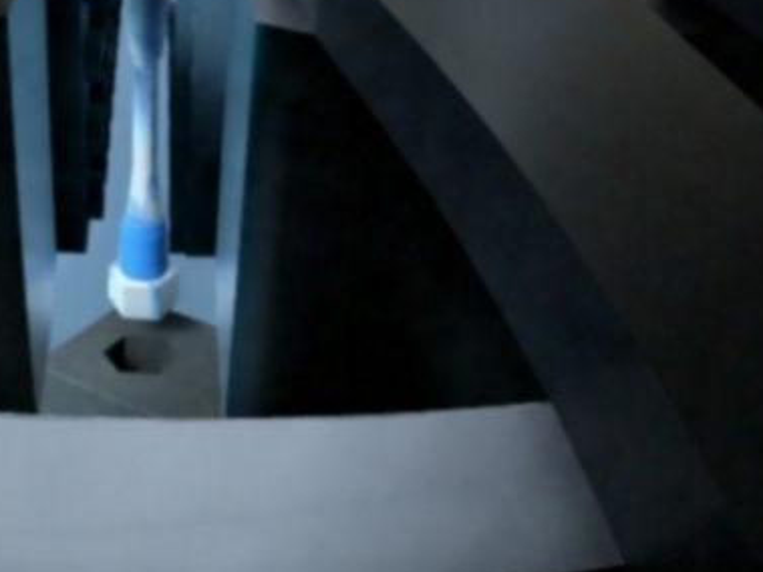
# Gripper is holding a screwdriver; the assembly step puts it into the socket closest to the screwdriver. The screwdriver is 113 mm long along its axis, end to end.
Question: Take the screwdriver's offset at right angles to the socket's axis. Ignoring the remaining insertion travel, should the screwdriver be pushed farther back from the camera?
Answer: No.
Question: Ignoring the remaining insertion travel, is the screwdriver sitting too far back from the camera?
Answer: Yes.
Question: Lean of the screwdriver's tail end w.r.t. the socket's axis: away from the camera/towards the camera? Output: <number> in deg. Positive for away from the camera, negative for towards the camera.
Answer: -8
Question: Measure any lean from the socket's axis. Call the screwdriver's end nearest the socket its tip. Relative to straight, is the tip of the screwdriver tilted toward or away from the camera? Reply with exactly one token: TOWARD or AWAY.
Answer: AWAY
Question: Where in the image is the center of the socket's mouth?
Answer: (141, 354)
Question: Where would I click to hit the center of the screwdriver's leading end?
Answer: (143, 301)
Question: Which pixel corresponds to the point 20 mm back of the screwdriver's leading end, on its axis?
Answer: (145, 179)
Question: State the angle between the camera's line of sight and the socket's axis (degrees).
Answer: 56
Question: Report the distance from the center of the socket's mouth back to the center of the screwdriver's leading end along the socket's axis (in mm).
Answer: 4.3
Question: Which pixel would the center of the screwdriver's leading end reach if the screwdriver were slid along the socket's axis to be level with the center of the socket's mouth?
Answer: (143, 327)
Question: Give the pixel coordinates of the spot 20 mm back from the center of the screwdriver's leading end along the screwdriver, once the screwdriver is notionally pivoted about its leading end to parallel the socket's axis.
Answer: (145, 170)
